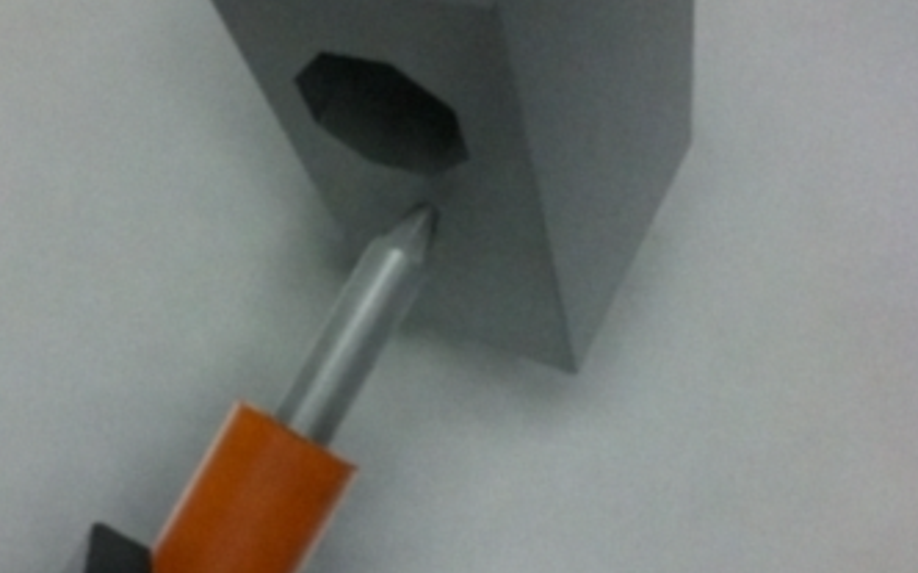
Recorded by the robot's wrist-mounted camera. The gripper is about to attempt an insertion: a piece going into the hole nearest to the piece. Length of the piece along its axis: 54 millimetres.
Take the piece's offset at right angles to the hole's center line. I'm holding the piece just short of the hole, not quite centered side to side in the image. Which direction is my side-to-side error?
Rightward.

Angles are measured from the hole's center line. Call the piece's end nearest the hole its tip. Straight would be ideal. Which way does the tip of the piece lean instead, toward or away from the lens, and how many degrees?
Toward the lens, 12.1°

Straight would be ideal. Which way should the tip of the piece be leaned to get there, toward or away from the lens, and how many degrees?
Away from the lens, 12.1°

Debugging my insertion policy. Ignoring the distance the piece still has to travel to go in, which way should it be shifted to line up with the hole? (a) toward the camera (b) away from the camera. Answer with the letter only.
a

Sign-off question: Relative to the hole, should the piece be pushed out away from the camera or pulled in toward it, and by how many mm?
In toward the camera, 9 mm
